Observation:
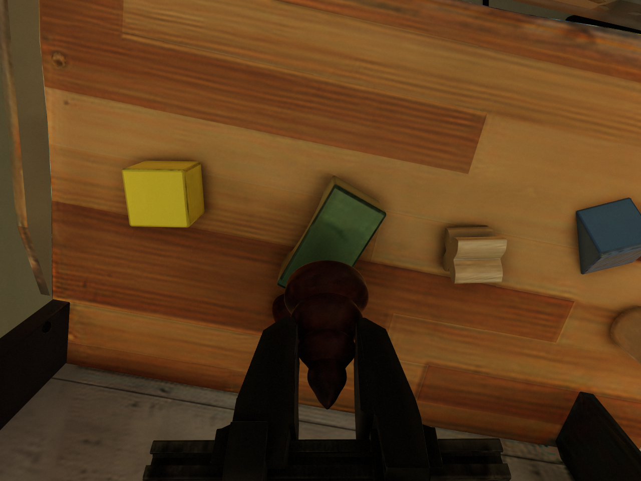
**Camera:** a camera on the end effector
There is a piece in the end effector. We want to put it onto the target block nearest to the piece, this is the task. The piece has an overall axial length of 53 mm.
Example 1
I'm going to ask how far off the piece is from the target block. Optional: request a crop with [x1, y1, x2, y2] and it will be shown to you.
[160, 110, 510, 460]
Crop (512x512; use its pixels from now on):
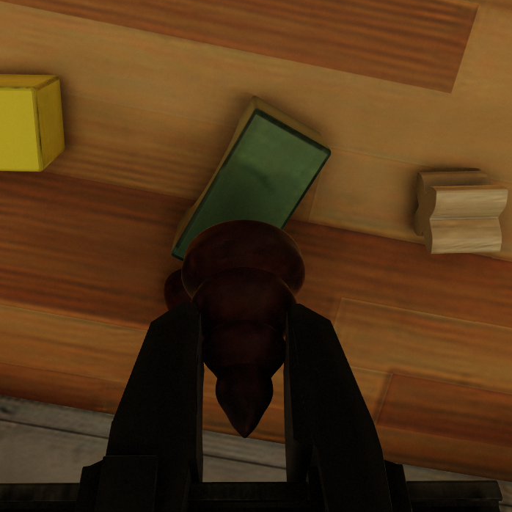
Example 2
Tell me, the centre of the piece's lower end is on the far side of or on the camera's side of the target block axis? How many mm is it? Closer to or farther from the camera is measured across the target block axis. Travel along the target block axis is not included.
Camera's side, 0.4 mm
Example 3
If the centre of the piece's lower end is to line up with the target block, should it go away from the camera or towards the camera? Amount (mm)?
Away, 0.4 mm
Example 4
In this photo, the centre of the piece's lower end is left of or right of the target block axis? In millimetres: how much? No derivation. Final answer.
Left, 2.2 mm
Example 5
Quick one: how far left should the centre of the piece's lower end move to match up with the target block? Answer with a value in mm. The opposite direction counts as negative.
-2.2
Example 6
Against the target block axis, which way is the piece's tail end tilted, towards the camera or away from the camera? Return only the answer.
Away
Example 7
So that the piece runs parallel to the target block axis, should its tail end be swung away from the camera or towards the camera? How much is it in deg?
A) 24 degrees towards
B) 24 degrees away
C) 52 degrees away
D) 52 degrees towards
A
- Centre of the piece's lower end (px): (243, 253)
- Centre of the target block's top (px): (248, 206)
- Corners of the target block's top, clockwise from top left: (255, 107), (334, 152), (242, 294), (168, 256)
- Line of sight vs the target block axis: 20 degrees
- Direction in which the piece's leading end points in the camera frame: [0.00, -0.68, 0.73]
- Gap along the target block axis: 38.8 mm
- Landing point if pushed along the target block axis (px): (242, 205)
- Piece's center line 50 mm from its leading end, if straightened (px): (244, 357)
